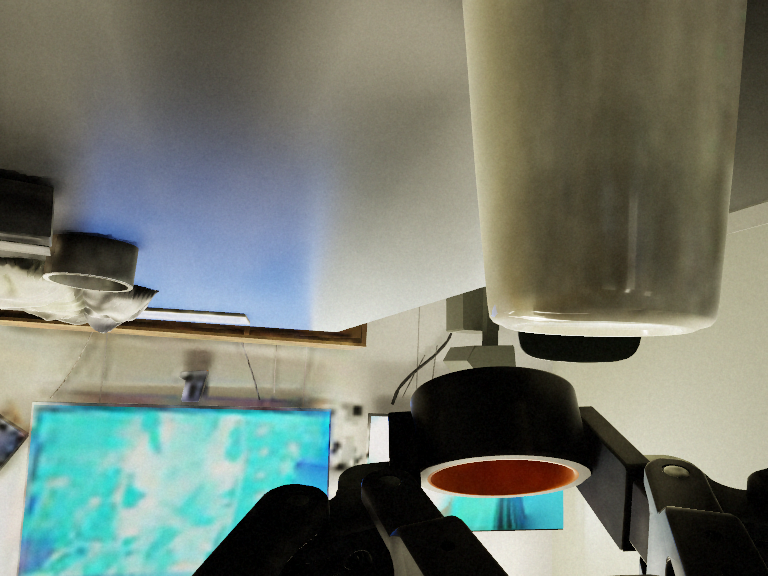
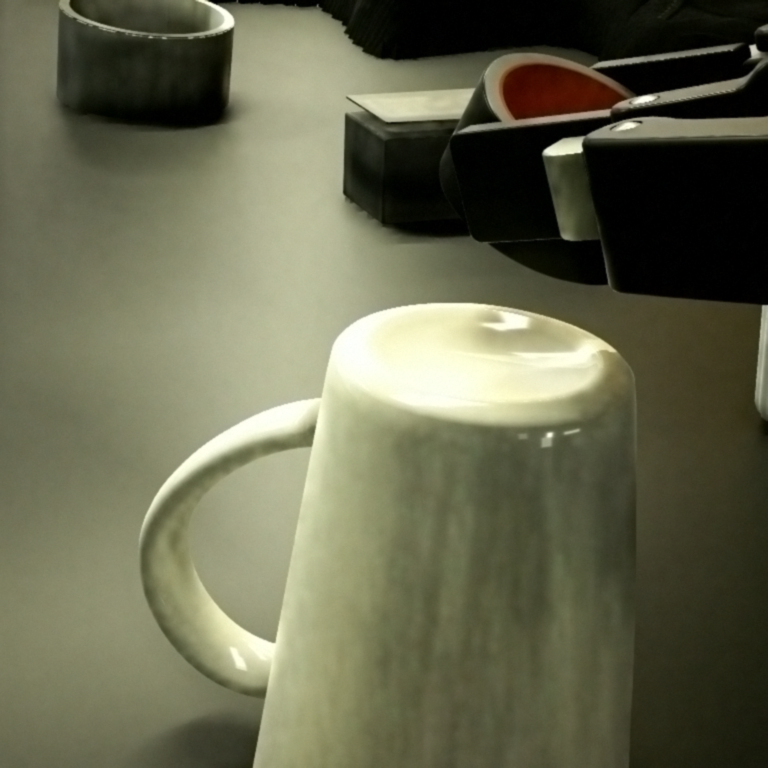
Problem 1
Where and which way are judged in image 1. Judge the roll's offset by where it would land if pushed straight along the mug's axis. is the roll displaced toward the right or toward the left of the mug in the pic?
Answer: toward the left

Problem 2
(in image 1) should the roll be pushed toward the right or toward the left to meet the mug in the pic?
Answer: toward the right

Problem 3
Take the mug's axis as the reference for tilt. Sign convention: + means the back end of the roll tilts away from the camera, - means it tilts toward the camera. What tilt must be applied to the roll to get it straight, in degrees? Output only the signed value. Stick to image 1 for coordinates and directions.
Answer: +22.7

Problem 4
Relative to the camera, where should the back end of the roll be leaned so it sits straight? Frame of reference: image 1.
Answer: Away from the camera

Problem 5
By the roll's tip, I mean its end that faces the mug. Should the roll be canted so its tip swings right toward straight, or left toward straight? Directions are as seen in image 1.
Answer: Right

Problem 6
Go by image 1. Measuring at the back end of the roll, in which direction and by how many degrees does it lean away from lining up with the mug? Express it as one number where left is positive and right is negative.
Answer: -8.3°

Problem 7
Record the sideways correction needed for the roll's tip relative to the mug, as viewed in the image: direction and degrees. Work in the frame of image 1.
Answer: Right, 8.3°
